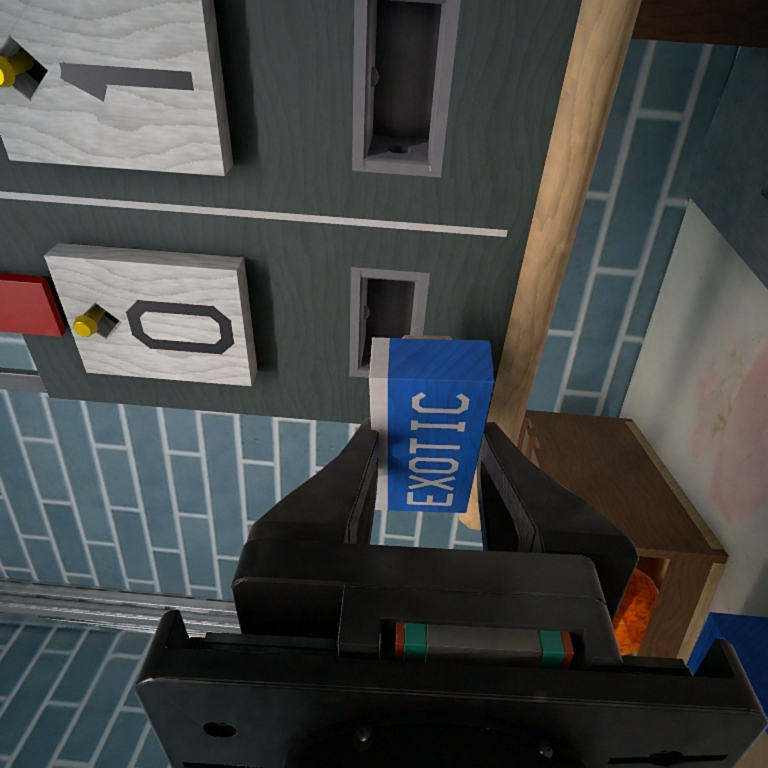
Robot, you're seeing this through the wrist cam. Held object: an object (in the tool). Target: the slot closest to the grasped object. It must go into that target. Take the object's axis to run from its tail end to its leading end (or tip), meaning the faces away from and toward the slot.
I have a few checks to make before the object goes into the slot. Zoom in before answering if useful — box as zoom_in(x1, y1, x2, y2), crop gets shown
zoom_in(290, 200, 610, 520)
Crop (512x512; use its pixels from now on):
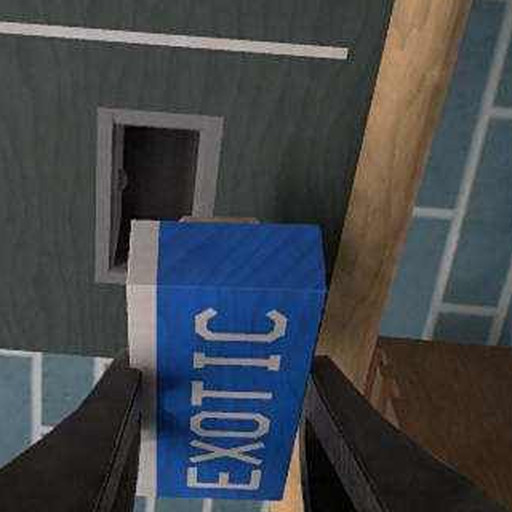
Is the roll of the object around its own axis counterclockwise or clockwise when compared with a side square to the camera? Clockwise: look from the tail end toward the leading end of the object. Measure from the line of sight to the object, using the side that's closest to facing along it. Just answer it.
clockwise
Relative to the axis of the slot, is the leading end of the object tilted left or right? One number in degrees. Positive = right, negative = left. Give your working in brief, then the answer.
Leading end at (215, 275)
30 mm back along its center line: (216, 385)
If it were straight, that would be at (213, 369)
The difference has a component of 4.1 px right
At about 4.96 px/mm, that's 4.1 / 4.96 = 0.8 mm
Its tail end leans asin(0.8 / 30) = 2° that way, so its leading end points left
Answer: -2
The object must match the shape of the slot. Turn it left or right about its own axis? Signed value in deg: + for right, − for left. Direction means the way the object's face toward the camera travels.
3
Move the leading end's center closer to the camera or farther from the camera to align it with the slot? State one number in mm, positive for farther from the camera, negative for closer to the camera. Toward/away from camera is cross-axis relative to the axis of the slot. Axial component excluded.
-4.7
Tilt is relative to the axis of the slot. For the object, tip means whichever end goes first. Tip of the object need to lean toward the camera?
No
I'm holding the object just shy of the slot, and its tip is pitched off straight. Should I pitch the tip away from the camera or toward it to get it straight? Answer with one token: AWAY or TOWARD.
AWAY
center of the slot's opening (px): (154, 205)
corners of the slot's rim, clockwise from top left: (114, 124), (204, 131), (190, 277), (110, 270)
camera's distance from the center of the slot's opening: 22.1 cm
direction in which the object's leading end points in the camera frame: [0.04, -0.76, 0.65]
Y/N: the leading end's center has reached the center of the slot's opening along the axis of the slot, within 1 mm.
no
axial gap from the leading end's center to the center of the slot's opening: 19.3 mm
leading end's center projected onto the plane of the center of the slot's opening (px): (216, 225)
